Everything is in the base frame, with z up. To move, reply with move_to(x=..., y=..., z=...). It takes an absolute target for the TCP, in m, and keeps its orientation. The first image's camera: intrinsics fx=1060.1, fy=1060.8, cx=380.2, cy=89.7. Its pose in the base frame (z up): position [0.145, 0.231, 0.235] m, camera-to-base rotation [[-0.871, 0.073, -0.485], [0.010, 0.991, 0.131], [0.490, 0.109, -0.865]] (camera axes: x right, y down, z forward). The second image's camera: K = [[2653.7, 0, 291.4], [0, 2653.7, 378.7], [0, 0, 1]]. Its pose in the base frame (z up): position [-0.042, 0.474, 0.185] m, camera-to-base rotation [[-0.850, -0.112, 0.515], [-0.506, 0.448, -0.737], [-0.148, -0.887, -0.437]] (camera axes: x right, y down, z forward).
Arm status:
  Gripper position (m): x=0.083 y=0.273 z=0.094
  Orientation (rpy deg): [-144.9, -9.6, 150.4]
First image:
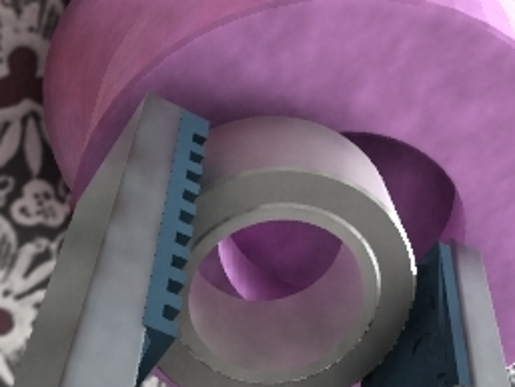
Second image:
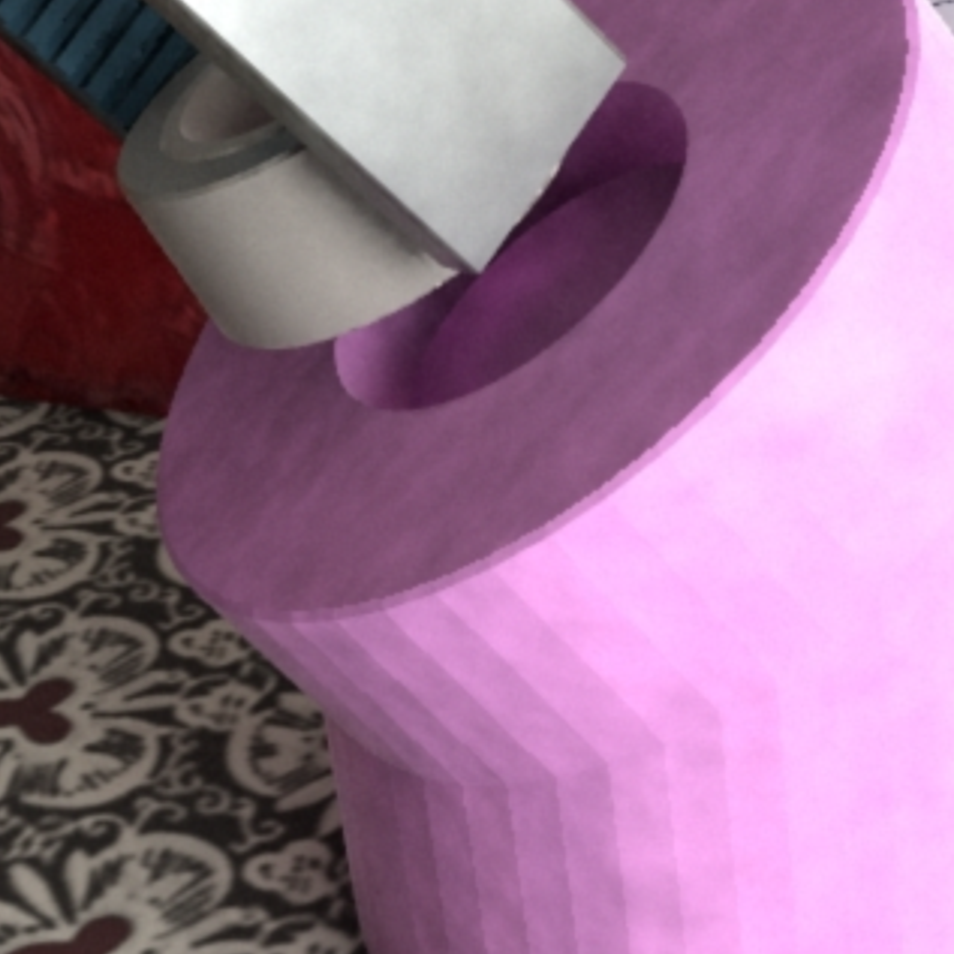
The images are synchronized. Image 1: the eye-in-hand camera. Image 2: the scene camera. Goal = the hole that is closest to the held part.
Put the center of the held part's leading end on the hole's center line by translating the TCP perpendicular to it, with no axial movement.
move_to(x=0.071, y=0.277, z=0.097)
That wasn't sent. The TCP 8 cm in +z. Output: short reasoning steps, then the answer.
Now at x=0.083 y=0.273 z=0.094
Move by x=0.000 y=0.000 z=0.080
x: 0.083 + 0.000 = 0.083
y: 0.273 + 0.000 = 0.273
z: 0.094 + 0.080 = 0.174
Answer: move_to(x=0.083, y=0.273, z=0.174)
